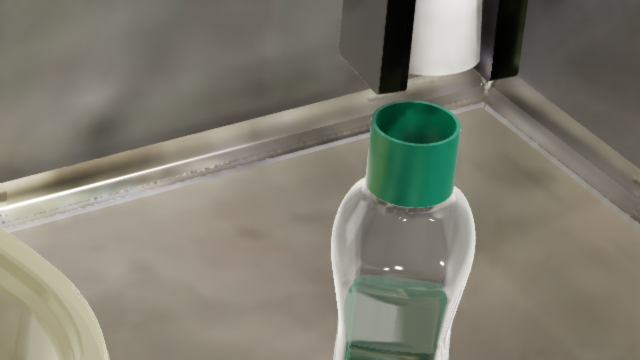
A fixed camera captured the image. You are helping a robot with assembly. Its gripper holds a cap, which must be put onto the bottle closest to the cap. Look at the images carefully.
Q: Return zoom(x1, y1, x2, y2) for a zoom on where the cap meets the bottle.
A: zoom(300, 0, 580, 280)
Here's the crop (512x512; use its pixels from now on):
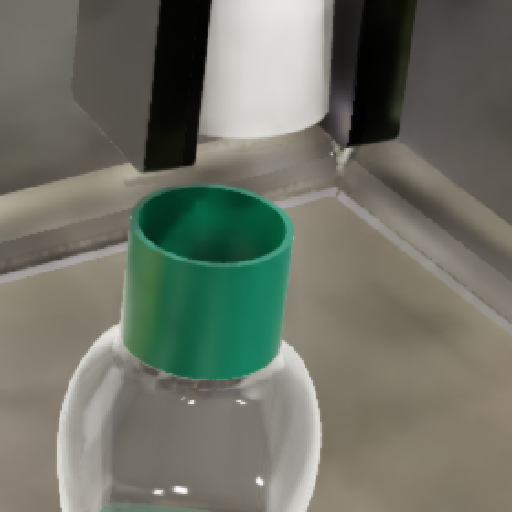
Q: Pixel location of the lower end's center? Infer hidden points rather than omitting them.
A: (234, 102)
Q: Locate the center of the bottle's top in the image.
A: (212, 224)
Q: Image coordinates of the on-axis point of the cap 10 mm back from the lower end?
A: (237, 25)
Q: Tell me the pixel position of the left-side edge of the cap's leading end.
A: (139, 98)
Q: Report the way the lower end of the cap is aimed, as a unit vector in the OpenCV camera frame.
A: [-0.02, 0.91, 0.42]
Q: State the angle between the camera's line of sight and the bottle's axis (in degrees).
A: 60
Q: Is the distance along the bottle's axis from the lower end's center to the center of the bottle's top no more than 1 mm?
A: No
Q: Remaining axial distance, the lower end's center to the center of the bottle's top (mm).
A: 19.0 mm
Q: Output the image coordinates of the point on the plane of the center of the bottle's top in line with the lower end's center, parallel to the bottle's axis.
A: (219, 238)
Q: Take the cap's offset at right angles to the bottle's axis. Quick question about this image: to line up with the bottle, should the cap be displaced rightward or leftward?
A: It should be displaced leftward.
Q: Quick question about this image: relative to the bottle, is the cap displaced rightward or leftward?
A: It's displaced rightward.
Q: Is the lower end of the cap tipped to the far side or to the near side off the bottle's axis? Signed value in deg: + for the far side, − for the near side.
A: -6
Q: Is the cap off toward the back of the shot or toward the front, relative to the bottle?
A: Toward the front
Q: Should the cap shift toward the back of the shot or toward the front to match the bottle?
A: Toward the back
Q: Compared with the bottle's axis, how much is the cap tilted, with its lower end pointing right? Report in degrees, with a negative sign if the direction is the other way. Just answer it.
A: 4
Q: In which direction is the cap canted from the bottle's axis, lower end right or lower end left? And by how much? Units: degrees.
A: 4 degrees right
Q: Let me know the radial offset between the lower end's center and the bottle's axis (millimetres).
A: 3.3
